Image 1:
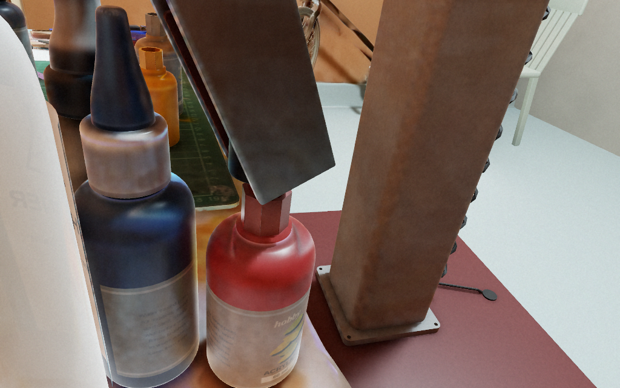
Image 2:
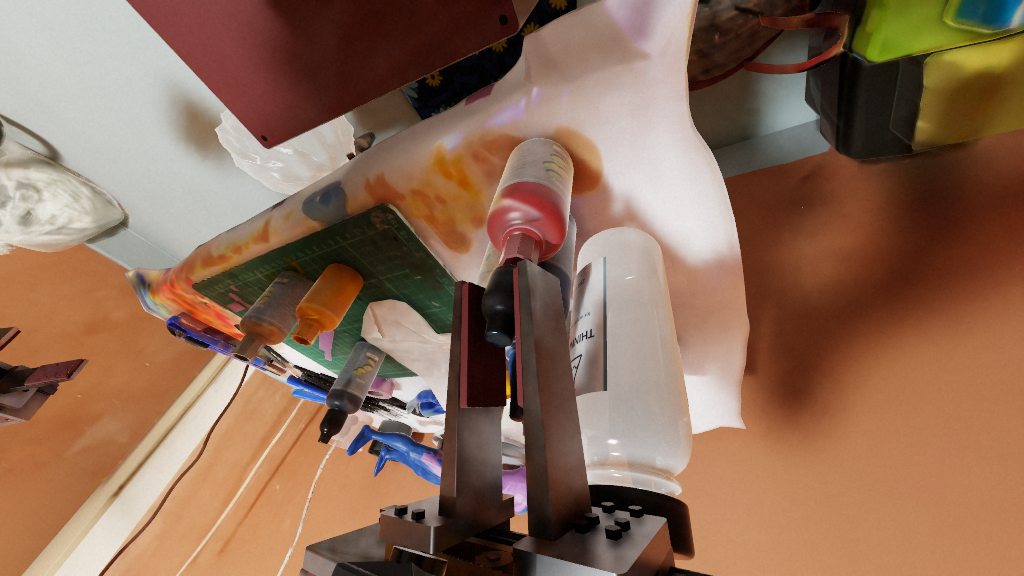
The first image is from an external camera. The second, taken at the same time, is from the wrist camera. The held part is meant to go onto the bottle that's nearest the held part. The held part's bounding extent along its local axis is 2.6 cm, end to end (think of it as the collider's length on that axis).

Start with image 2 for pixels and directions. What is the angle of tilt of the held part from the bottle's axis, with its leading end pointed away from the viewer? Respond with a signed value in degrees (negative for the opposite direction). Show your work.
If it were straight, the held part would be seen about 49° from end-on
It's seen about 51° from end-on
Its rear end leans 51 - 49 = 2° away from the viewer, so its leading end points toward the viewer
Answer: -2
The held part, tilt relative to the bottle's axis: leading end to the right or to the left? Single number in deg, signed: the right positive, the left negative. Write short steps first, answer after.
Leading end at [514, 281]
20 mm back along its center line: [503, 325]
If it were straight, that would be at [504, 324]
The difference has a component of 1.4 px to the left
At about 2.92 px/mm, that's 1.4 / 2.92 = 0.5 mm
Its rear end leans asin(0.5 / 20) = 1° that way, so its leading end points to the right
Answer: 1
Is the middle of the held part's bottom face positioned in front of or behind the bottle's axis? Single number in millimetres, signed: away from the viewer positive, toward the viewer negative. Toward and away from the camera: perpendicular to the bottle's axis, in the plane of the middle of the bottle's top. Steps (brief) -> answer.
Image 2: leading end at [514, 281], bottle at [517, 267]
Image 1: leading end at [262, 170], bottle at [267, 188]
Let g be the gap along the axis, d the offset away from image 2's camera, and s the offset to the right in image 2
s ≈ 0.2 mm
In image 2 it looks 5.3 mm out along the axis: 0.73 g + 0.69 d = 5.3
In image 1 it looks -1.8 mm across the axis (right is positive): -0.95 d - 0.31 s = -1.8
Solving: g = 5.5 mm, d = 1.8 mm
Answer: 1.8
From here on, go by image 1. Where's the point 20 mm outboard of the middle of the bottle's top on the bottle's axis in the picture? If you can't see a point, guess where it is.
[272, 124]
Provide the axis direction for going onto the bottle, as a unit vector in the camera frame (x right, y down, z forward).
[-0.12, 0.85, 0.52]
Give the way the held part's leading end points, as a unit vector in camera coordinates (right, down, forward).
[-0.10, 0.87, 0.49]
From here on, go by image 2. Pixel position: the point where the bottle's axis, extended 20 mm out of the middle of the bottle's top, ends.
[507, 308]
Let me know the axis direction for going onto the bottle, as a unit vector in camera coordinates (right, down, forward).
[0.18, -0.75, 0.64]
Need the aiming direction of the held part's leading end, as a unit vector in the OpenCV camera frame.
[0.20, -0.76, 0.61]
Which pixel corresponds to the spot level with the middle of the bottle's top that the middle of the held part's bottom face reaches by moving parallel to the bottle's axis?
[517, 270]
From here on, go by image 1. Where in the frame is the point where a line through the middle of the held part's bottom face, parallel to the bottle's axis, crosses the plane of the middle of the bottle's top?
[261, 187]
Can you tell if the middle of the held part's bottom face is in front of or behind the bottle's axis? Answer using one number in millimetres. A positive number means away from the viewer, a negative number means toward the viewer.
0.4
